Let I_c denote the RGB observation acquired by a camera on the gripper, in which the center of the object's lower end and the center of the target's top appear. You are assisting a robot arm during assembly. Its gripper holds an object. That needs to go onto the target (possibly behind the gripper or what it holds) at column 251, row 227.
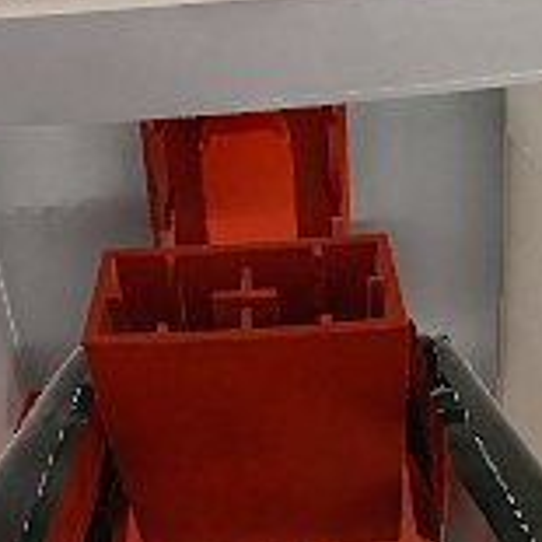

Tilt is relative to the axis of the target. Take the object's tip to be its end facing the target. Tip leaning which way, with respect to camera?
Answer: Toward the camera.
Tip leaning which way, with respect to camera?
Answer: Toward the camera.
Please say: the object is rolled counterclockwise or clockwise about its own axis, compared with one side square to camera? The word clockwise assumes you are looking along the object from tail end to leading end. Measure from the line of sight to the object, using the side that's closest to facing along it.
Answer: Counterclockwise
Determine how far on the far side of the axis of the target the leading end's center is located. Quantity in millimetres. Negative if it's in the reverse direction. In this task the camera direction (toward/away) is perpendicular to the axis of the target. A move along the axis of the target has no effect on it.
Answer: 2.7
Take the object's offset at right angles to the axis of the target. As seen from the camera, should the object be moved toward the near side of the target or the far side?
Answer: near
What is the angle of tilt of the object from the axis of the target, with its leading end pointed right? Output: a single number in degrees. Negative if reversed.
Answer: 1
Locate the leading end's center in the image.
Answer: (258, 364)
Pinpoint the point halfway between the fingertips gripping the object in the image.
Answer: (259, 382)
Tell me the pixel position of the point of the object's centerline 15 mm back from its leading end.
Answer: (259, 456)
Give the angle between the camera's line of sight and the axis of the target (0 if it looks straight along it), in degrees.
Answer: 25°
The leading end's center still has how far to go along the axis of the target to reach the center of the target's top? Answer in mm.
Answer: 34.9 mm
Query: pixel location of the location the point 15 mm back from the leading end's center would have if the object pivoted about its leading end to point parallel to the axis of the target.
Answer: (261, 440)
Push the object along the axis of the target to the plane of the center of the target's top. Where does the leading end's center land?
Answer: (252, 241)
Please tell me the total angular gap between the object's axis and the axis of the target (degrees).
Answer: 10°
